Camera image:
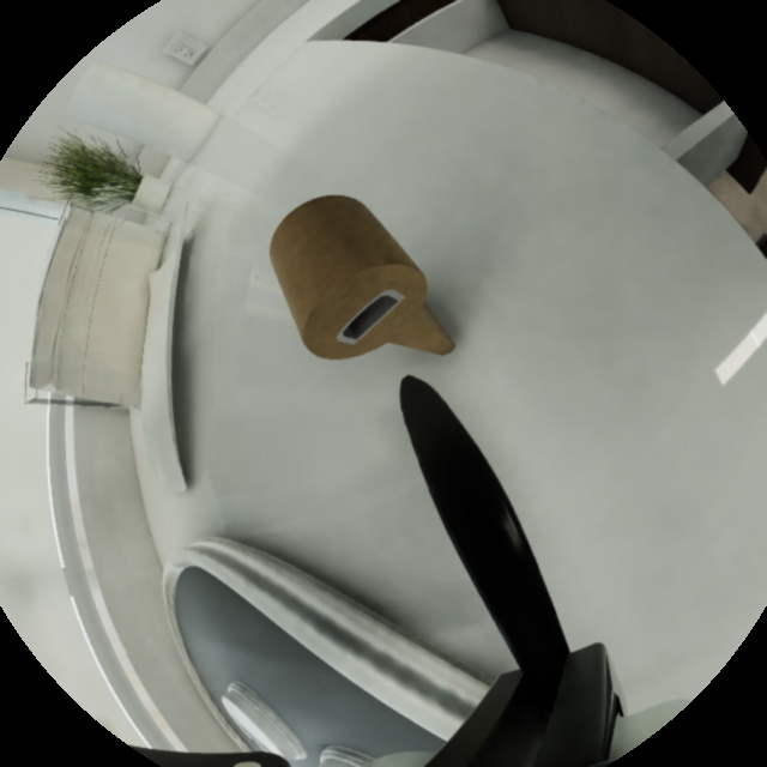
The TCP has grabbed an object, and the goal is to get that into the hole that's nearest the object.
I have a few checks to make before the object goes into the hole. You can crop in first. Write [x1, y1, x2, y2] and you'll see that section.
[210, 220, 540, 550]
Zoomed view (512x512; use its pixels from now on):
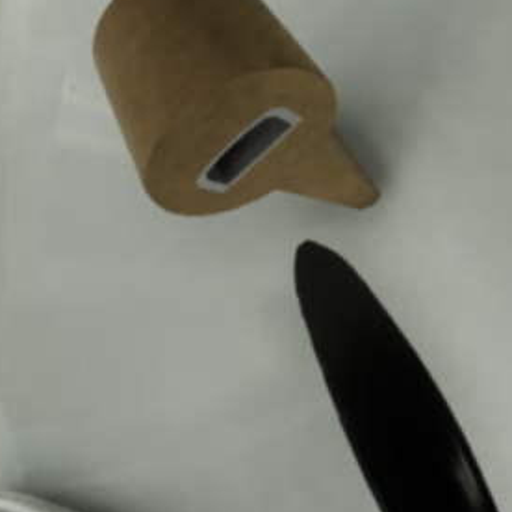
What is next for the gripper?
Turn the object 17 deg counterclockwise, as seen from its tail end. Shift the object 8.1 mm towards the camera. Then guide it straight in.
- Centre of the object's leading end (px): (304,243)
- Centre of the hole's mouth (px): (246,150)
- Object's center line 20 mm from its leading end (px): (377,379)
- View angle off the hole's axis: 57 deg
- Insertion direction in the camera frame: [-0.45, -0.82, 0.36]
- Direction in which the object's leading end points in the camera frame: [-0.42, -0.82, 0.38]
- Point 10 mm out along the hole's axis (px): (282,212)
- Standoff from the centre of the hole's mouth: 11.8 mm
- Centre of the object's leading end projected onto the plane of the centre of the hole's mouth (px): (264,176)
